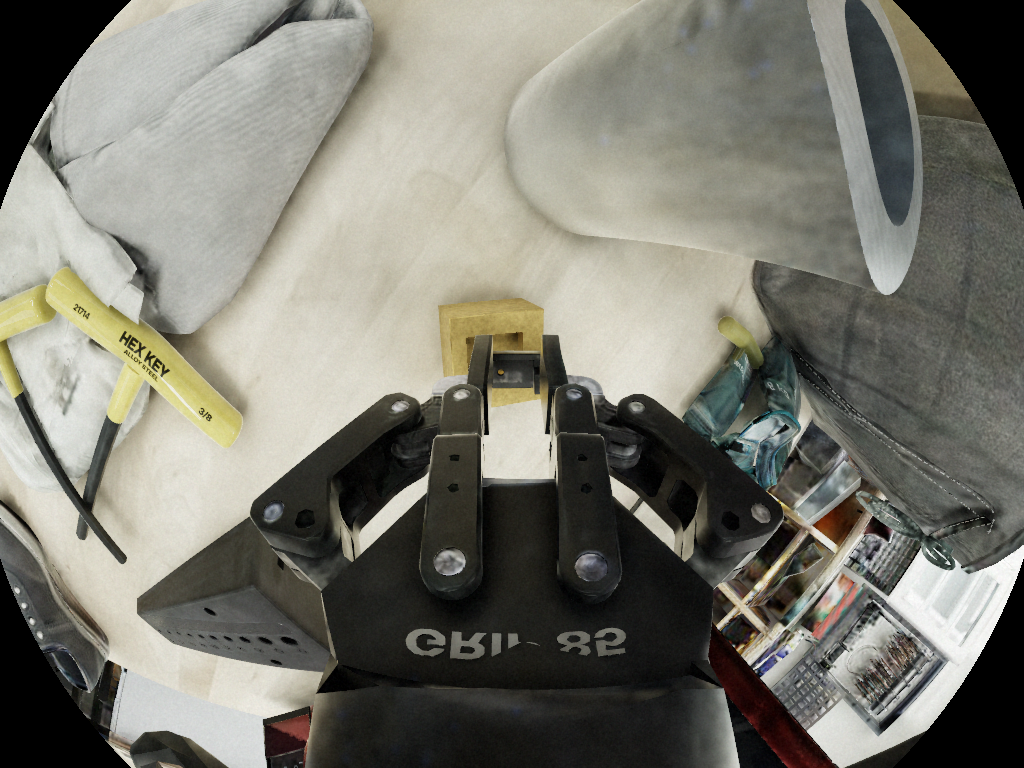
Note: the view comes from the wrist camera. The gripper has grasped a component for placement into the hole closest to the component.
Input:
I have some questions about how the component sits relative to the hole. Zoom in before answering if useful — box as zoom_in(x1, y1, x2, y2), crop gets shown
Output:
zoom_in(420, 300, 550, 430)
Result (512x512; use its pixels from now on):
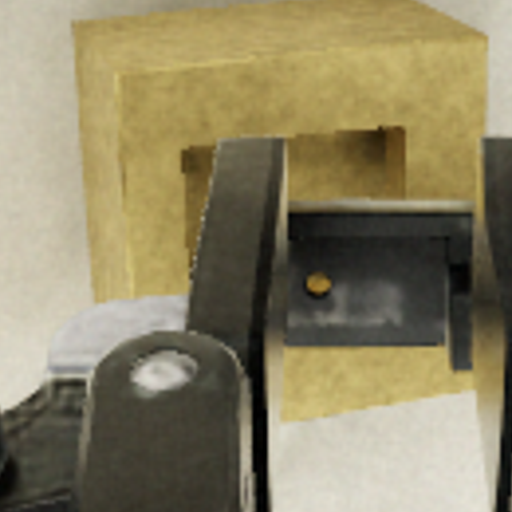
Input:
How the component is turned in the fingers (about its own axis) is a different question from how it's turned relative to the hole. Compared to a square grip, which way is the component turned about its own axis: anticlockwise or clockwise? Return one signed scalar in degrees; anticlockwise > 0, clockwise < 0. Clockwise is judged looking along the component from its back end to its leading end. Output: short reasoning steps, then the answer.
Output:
Across its leading end, its midline runs from [272, 273] to [482, 270]
Square in the fingers, that would run from [272, 271] to [482, 272]
So it's rolled about 2° anticlockwise
Answer: 2
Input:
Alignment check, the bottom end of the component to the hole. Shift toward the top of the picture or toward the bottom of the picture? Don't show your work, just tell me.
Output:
Up
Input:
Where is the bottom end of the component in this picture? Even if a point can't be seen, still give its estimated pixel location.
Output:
[377, 271]
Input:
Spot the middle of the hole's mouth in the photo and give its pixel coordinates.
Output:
[299, 221]
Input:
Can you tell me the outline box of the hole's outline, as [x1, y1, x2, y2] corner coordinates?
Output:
[181, 122, 406, 320]
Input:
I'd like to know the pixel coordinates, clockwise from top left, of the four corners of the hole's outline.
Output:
[181, 148], [406, 122], [406, 288], [191, 320]
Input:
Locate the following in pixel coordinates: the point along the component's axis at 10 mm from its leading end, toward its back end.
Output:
[379, 307]
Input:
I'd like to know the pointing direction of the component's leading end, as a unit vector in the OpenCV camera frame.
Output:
[-0.01, -0.40, 0.92]
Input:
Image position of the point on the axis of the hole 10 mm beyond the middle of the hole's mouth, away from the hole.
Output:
[327, 250]
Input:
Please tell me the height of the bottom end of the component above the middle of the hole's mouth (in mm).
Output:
12.3 mm
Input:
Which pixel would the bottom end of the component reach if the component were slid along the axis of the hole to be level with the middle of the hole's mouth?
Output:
[340, 235]
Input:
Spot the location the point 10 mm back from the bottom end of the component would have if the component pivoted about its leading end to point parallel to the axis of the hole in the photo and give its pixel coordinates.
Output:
[411, 305]
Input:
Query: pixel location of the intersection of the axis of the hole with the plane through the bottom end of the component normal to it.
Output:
[334, 257]
